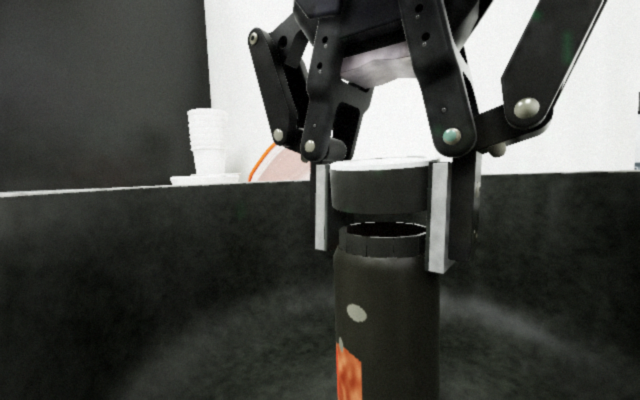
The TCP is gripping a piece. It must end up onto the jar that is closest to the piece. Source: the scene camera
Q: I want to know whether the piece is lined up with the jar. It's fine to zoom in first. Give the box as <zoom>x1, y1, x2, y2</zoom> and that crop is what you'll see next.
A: <zoom>320, 110, 520, 310</zoom>
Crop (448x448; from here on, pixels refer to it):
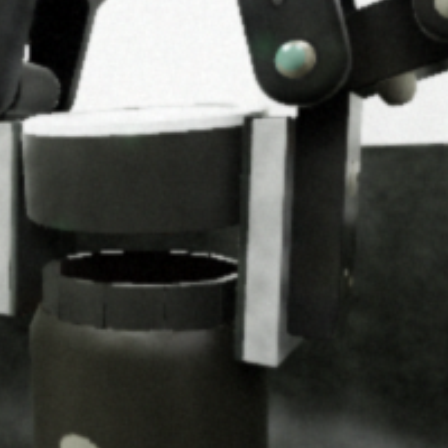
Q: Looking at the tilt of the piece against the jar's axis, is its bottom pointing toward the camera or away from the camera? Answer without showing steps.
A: away
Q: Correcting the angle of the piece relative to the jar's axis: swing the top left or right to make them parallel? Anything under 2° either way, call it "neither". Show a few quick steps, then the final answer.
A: Bottom at [144, 208]
10 mm back along its center line: [142, 151]
If it were straight, that would be at [143, 151]
The difference has a component of 0.9 px left
At about 5.87 px/mm, that's 0.9 / 5.87 = 0.2 mm
Its top leans asin(0.2 / 10) = 1° that way, so its bottom points right
Answer: neither
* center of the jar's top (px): [143, 265]
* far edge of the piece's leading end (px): [143, 188]
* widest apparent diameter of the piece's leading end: 243 px
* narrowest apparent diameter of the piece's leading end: 47 px
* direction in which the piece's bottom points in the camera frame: [0.07, 0.98, 0.18]
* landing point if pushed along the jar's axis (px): [145, 265]
